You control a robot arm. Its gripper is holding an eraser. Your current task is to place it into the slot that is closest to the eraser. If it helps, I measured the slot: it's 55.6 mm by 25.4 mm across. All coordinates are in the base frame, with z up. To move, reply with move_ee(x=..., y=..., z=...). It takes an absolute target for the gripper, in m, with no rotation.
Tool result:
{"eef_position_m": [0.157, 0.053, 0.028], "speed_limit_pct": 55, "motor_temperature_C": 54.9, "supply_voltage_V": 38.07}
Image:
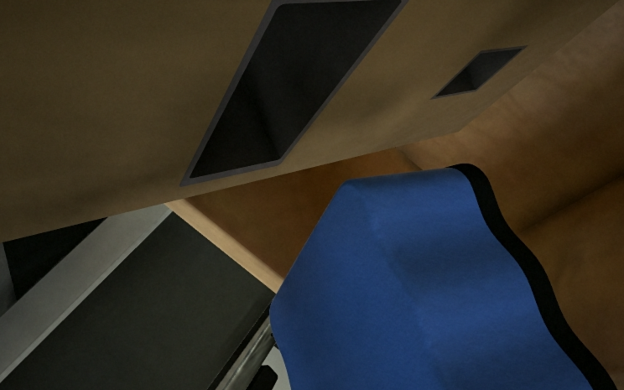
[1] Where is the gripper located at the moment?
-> [0.157, 0.053, 0.028]
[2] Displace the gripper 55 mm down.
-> move_ee(x=0.157, y=0.053, z=-0.027)
